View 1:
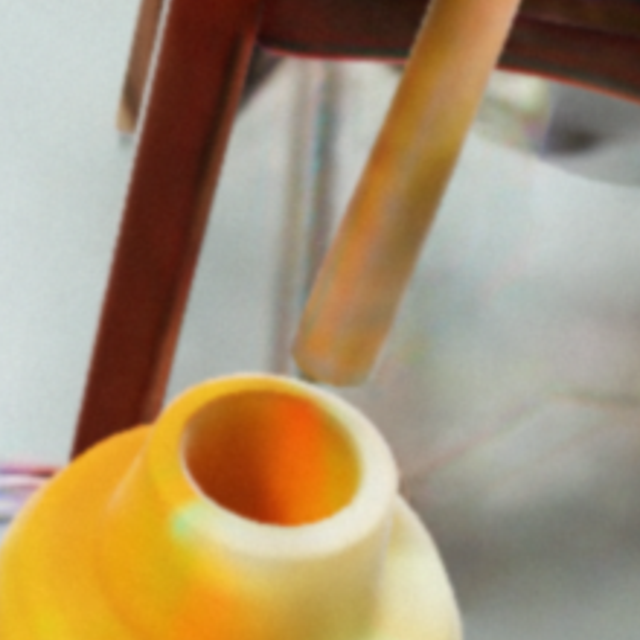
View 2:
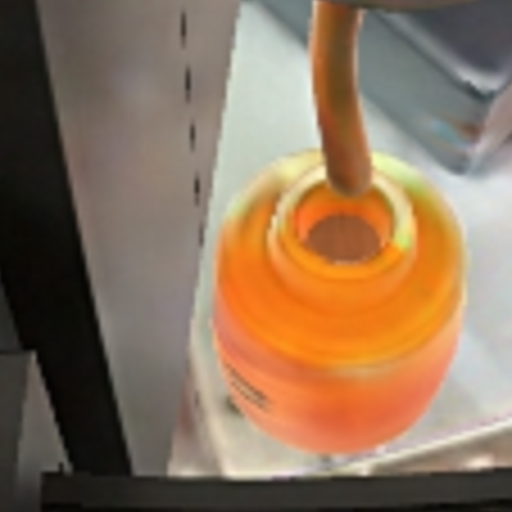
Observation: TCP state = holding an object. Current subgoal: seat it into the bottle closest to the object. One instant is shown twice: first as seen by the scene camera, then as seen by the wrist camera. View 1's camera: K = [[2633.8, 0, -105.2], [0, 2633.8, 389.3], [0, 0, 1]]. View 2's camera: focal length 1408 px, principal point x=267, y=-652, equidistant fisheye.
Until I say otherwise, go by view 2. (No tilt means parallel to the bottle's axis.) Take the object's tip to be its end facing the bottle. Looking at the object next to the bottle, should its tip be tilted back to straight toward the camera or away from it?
Its tip should be tilted back away from the camera.

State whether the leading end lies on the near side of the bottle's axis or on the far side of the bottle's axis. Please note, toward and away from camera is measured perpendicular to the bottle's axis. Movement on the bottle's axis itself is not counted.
Far side

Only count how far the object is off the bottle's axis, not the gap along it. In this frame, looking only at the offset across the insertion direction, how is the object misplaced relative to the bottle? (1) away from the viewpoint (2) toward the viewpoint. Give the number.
1

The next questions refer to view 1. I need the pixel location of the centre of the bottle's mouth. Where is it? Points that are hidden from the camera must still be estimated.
x=272, y=458

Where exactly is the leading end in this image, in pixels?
x=330, y=364

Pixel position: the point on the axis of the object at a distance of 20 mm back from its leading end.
x=398, y=176

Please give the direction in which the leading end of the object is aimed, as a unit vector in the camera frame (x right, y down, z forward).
[-0.12, 0.67, 0.74]

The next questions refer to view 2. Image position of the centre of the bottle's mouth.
x=344, y=219

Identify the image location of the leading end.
x=349, y=178

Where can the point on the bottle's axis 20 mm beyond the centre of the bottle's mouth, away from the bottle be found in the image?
x=348, y=175

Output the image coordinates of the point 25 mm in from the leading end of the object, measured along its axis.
x=356, y=110

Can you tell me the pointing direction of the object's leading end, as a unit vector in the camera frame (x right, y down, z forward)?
[0.01, 0.83, 0.56]

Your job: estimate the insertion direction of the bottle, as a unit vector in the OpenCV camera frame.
[0.02, 0.81, 0.58]

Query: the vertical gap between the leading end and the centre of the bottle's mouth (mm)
13

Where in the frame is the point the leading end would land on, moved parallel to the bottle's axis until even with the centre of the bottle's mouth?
x=347, y=206

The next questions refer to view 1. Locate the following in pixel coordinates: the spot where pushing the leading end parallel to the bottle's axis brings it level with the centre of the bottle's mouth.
x=296, y=471
